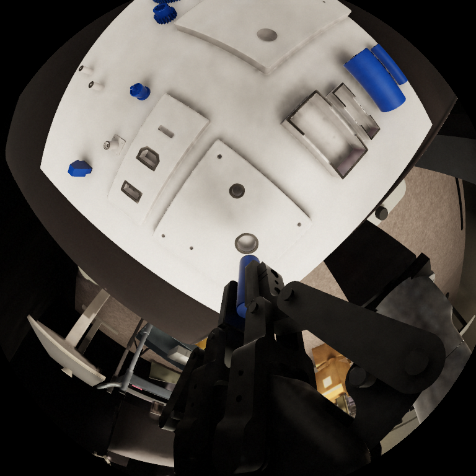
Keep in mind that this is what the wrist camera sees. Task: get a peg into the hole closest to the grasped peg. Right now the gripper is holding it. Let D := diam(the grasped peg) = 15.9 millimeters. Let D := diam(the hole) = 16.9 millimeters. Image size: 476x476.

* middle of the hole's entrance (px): (246, 243)
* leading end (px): (249, 263)
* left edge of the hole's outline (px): (237, 244)
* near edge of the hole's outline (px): (246, 235)
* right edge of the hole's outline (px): (256, 243)
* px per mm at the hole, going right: 1.1
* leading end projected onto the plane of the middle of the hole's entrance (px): (248, 246)
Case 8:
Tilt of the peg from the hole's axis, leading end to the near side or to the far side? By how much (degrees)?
Unclear from this view: somewhere between 18 degrees to the near side and 11 degrees to the far side. A closer look or another angle would help.
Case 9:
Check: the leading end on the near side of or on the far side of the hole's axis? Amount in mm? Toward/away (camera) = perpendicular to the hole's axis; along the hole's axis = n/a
far side, 2.3 mm
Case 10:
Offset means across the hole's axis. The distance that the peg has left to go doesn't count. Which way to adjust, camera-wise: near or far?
Near.
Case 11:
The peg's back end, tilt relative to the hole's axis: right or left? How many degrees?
Hard to tell from this view: probably between 12 degrees left and 18 degrees right. I'd look again from closer, or from another side.
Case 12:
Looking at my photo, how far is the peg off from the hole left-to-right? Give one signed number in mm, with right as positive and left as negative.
+1.7 mm
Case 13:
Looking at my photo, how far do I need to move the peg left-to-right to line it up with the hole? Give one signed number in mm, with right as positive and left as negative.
-1.7 mm
